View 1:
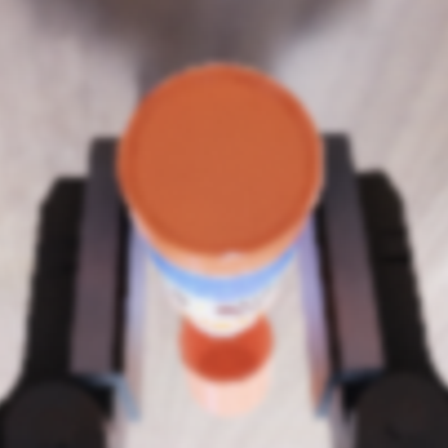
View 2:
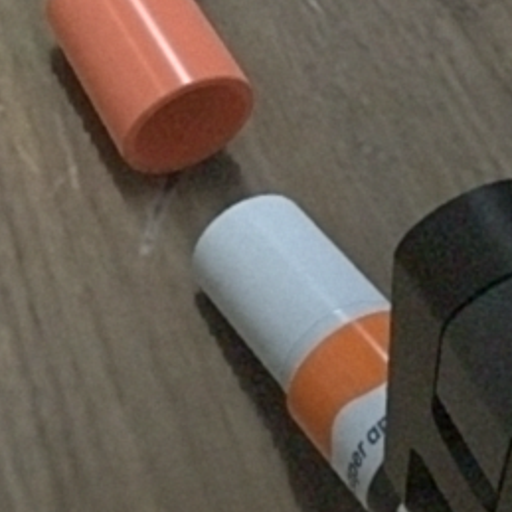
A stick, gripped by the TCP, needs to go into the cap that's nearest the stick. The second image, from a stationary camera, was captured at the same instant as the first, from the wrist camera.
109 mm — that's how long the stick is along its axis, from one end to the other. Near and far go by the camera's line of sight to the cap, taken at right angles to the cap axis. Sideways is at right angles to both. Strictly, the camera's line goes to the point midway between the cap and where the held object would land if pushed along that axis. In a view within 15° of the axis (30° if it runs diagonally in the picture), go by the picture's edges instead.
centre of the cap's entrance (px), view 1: (225, 339)
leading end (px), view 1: (222, 292)
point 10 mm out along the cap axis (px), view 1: (225, 326)
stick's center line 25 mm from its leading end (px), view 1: (222, 276)
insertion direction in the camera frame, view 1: [0.01, 0.65, 0.76]
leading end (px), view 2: (246, 243)
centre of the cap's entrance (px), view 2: (189, 127)
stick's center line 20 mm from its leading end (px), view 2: (313, 320)
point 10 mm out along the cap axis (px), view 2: (215, 169)
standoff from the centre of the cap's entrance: 23.5 mm
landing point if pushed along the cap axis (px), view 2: (183, 141)
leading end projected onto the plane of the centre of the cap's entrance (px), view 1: (224, 326)
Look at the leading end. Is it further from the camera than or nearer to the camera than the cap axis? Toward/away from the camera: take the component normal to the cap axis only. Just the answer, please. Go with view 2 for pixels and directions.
further
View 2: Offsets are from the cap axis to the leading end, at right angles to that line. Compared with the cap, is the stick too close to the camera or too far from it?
Too far
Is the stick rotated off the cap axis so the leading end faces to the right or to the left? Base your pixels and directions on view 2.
left
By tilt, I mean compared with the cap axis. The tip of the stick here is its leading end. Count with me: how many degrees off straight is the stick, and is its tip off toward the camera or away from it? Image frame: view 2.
12 degrees, away from the camera.
